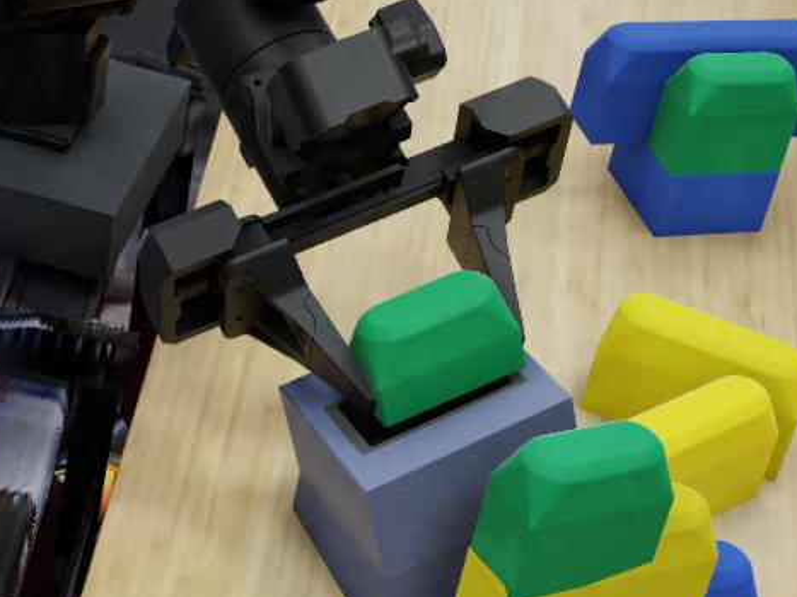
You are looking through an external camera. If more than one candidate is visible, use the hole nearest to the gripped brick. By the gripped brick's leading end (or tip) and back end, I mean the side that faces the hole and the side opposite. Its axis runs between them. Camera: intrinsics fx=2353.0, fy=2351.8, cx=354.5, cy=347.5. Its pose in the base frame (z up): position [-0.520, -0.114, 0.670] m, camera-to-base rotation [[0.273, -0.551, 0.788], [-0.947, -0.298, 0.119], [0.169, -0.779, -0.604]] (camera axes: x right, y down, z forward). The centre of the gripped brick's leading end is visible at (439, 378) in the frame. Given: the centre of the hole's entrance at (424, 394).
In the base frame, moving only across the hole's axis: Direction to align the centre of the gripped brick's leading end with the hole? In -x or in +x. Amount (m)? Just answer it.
-x, 0.006 m

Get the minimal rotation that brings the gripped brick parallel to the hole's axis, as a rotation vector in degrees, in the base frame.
[0, -1, 0]

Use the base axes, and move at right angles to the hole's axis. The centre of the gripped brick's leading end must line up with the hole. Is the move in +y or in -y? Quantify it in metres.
+y, 0.005 m

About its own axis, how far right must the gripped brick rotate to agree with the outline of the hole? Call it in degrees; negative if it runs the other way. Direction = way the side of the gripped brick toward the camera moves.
1

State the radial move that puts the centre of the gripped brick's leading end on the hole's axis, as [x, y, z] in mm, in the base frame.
[-6.1, 5.0, -2.3]

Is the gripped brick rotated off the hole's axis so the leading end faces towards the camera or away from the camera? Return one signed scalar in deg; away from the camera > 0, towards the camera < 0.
-1

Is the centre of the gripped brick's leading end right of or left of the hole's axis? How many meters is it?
Right, 0.007 m

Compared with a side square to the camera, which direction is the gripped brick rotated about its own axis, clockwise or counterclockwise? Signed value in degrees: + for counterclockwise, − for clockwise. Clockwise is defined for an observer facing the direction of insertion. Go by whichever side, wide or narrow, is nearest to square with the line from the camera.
20

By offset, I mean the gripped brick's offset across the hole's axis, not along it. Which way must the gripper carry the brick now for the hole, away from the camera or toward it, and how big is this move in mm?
Toward the camera, 4 mm.

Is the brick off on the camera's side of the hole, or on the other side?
the other side

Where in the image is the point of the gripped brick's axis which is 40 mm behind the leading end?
(423, 298)

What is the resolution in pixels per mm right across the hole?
2.5

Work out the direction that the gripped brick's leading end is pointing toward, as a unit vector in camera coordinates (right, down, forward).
[0.18, 0.80, 0.58]

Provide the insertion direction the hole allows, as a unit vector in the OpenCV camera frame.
[0.18, 0.78, 0.60]

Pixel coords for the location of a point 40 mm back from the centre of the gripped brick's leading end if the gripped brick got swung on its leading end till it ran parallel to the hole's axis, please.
(423, 299)

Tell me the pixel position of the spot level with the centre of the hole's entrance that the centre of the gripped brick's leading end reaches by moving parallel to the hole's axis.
(440, 384)

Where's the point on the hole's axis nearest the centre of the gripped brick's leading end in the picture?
(422, 387)

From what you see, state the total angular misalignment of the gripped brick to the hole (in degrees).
1 degree
